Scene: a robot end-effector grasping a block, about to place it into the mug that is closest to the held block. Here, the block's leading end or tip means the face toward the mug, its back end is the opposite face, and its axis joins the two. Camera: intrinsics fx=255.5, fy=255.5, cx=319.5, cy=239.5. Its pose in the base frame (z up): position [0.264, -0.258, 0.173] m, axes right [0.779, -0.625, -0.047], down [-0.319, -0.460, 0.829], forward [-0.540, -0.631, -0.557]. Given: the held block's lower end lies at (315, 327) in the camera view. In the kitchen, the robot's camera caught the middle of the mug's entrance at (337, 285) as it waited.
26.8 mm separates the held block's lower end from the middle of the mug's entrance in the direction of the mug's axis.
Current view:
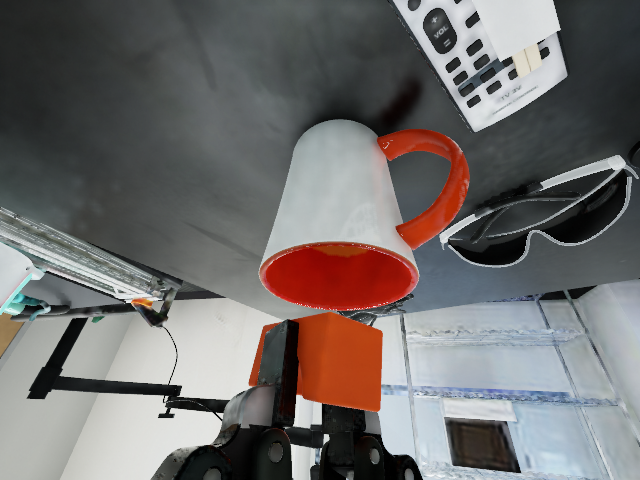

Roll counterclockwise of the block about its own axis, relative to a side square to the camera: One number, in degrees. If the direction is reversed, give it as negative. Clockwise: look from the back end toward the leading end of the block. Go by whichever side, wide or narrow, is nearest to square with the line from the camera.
-33

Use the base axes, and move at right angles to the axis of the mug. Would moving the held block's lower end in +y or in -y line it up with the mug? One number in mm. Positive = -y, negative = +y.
14.5

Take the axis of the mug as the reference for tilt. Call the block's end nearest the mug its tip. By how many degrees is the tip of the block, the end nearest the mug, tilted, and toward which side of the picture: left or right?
6° to the right

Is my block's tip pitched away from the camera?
No.

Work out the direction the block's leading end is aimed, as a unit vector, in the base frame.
[0.12, -0.03, -0.99]

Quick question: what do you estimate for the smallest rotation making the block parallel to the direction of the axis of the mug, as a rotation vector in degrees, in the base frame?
[2, 7, 0]

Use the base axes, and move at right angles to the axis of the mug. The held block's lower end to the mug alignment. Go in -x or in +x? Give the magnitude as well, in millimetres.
2.1 mm +x

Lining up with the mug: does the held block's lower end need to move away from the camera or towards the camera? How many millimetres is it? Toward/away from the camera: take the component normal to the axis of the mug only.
10.2 mm away

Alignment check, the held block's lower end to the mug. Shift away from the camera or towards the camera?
away

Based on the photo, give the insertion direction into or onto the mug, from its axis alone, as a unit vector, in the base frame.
[0.00, 0.00, -1.00]

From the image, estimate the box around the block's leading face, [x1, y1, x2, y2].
[262, 310, 384, 337]

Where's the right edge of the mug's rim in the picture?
(410, 288)

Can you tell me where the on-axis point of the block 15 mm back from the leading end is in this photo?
(310, 360)

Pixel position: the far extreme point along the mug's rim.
(334, 309)

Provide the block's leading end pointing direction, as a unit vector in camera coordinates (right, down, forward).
[0.16, -0.85, 0.51]

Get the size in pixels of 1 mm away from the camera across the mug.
0.7

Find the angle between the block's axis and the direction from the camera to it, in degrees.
78

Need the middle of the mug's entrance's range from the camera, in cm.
15.1 cm

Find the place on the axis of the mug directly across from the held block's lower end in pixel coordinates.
(336, 333)

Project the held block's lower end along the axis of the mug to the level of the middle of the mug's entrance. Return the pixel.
(318, 277)
